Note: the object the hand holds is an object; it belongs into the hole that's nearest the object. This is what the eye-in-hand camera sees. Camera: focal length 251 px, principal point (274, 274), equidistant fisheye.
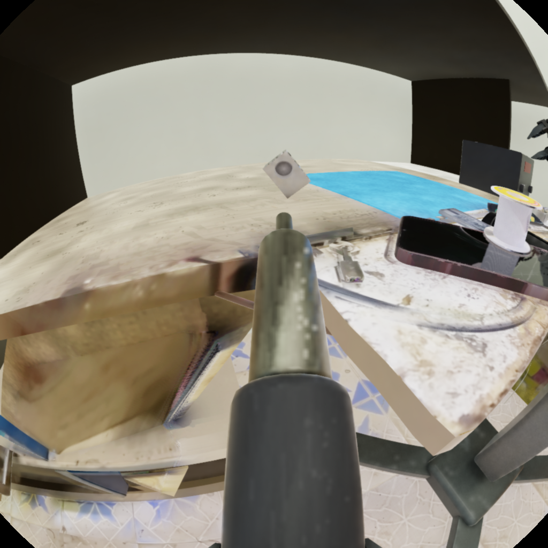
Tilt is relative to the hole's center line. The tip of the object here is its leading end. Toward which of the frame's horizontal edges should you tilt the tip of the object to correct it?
Toward the bottom edge
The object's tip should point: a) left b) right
b
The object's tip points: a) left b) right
a
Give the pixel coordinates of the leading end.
(283, 218)
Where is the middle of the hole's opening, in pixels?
(283, 170)
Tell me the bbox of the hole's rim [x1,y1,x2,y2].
[274, 160, 293, 179]
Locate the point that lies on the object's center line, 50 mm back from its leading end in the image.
(287, 292)
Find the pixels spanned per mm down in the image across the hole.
0.8
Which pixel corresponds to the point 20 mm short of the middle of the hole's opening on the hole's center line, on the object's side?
(283, 172)
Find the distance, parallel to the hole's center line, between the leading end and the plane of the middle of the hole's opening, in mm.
Hard to tell when looking along the axis: roughly 196 to 230 mm. A side view would help.
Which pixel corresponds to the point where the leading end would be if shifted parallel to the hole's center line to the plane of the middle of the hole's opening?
(283, 170)
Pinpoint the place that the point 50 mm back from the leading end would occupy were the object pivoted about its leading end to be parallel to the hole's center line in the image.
(283, 267)
